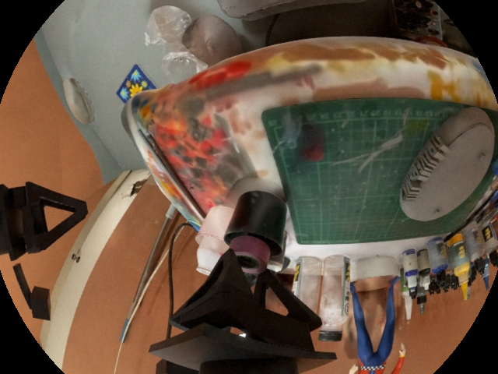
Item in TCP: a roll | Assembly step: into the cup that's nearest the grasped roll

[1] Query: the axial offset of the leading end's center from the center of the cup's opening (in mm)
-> 6 mm
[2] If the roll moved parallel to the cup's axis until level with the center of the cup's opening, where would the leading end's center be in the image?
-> (251, 243)
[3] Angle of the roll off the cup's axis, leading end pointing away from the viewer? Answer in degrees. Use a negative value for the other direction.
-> +12
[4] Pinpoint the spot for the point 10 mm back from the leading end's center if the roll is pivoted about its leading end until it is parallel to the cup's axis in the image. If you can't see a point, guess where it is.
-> (248, 257)
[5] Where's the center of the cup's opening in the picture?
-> (252, 246)
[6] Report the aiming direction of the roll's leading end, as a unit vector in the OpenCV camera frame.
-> [0.23, -0.58, 0.78]
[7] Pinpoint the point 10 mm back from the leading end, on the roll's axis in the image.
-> (248, 256)
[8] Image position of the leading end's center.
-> (250, 248)
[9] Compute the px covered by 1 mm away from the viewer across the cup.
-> 0.3
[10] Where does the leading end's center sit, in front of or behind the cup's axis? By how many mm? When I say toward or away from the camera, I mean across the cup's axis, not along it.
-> Unclear from this view: probably between 15 mm in front and 2 mm in front. I'd look again from closer, or from another side.
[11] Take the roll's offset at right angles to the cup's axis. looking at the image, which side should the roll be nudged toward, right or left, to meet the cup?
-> right
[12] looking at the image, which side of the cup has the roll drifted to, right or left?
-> left
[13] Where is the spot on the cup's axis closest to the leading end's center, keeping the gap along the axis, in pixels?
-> (251, 251)
